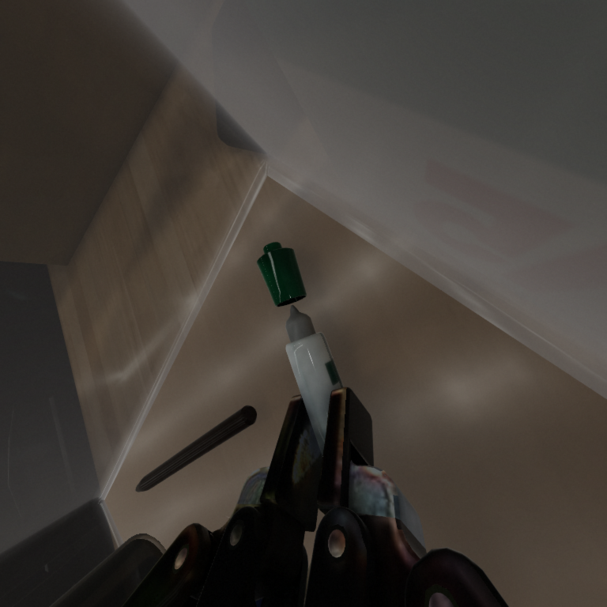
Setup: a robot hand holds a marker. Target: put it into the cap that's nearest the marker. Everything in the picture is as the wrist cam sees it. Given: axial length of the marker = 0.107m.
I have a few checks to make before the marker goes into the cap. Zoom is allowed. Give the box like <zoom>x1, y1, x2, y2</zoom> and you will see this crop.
<zoom>210, 270, 350, 410</zoom>
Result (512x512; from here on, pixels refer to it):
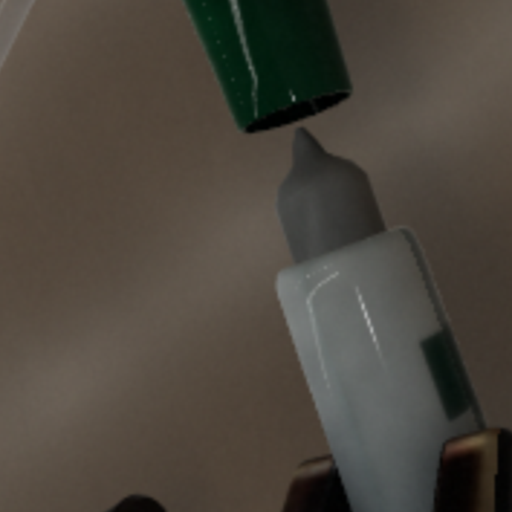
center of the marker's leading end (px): (298, 127)
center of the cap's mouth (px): (297, 112)
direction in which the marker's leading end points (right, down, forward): [-0.34, -0.93, 0.14]
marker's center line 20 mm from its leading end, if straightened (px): (356, 287)
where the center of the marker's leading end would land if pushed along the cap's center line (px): (292, 111)
